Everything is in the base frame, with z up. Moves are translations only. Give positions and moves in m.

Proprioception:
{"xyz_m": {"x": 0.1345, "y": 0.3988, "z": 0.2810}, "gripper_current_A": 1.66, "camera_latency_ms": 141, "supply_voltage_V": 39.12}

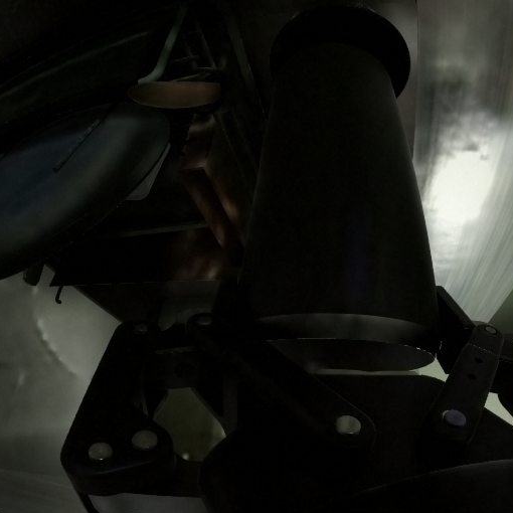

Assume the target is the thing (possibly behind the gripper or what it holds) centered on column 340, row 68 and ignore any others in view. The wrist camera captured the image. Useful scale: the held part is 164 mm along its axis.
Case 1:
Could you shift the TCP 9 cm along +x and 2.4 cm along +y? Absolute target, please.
{"x": 0.2245, "y": 0.4228, "z": 0.2810}

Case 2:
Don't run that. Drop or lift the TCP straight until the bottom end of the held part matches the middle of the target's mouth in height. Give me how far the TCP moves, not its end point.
{"x": 0.0000, "y": 0.0000, "z": -0.0095}
